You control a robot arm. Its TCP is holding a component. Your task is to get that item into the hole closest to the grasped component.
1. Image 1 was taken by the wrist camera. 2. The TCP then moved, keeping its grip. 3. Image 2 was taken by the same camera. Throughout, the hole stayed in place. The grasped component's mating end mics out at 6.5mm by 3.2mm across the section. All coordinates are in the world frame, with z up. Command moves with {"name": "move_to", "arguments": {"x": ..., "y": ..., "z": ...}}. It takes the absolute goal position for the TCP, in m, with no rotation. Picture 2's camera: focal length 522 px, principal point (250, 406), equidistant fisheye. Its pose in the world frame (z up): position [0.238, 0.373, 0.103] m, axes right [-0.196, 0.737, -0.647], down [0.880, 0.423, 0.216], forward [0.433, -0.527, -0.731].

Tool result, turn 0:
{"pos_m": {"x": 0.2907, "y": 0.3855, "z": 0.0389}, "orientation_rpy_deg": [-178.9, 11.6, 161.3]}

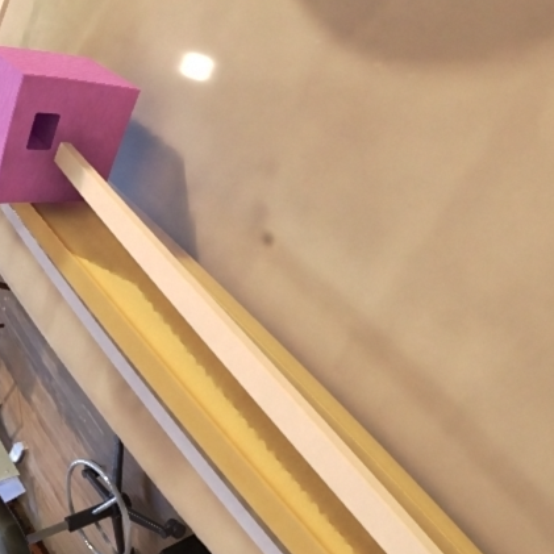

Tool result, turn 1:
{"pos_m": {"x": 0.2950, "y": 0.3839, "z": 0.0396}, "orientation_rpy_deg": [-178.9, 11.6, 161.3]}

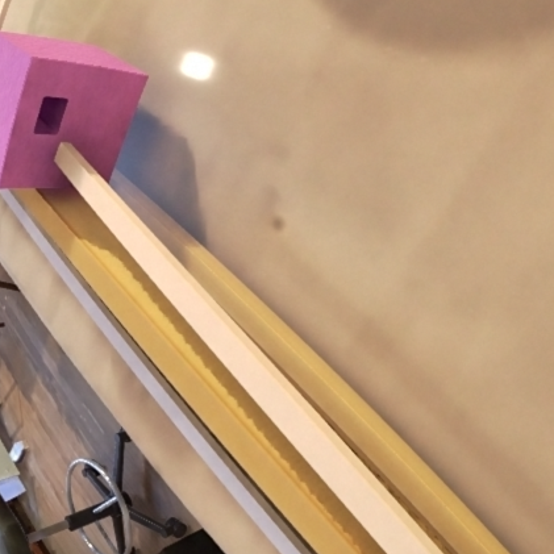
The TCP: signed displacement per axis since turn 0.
{"x": 0.0043, "y": -0.0016, "z": 0.0007}
